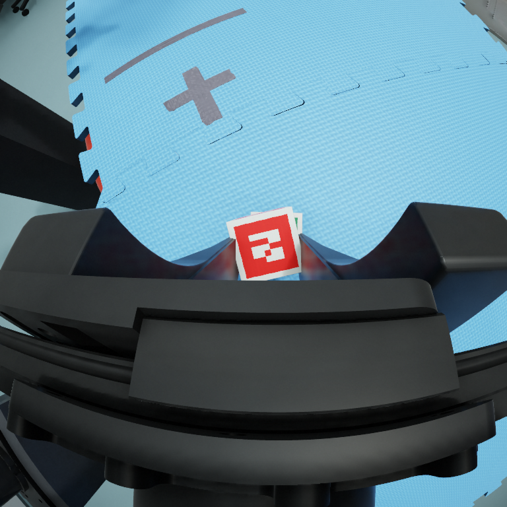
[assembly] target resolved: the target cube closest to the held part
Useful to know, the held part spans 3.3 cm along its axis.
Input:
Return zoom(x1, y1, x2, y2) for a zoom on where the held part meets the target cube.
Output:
zoom(210, 190, 350, 330)
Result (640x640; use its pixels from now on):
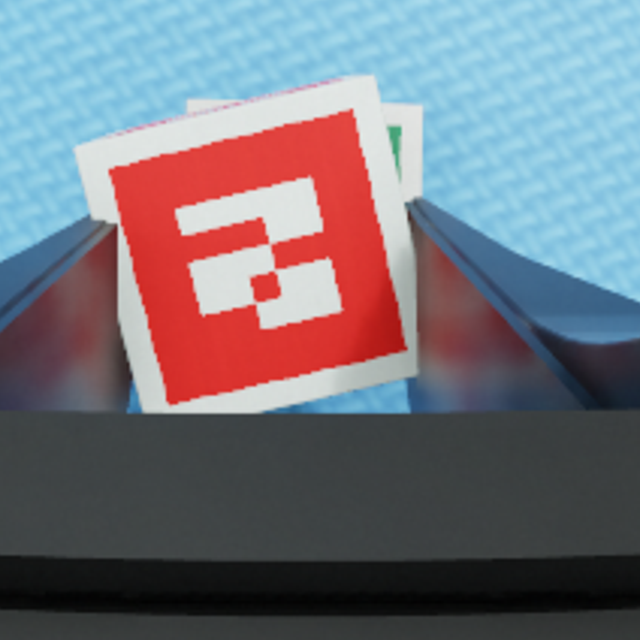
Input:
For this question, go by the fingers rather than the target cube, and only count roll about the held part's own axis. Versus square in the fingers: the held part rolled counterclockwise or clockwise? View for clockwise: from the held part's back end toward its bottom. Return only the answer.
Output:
Counterclockwise
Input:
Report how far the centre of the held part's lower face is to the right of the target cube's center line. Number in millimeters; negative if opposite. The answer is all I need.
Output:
-5.3
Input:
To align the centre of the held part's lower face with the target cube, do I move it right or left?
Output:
Right
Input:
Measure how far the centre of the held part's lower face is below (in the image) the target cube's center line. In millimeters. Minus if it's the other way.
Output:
0.7
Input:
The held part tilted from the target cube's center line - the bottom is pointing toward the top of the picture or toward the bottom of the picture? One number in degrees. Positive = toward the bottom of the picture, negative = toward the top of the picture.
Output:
-11
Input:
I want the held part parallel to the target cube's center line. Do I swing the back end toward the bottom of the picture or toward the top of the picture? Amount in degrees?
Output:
11° up
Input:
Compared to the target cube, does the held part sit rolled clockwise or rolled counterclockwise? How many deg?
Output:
15° counterclockwise
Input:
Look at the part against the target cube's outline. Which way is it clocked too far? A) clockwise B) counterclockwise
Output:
B
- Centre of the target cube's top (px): (301, 219)
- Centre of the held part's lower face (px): (262, 222)
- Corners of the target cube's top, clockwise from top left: (184, 97), (424, 103), (419, 344), (177, 336)
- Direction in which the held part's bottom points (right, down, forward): [0.06, -0.18, 0.98]
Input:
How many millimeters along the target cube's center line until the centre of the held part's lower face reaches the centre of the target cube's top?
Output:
Hard to tell from nearly end-on: probably 0 to 16 mm. A look from the side would settle it.
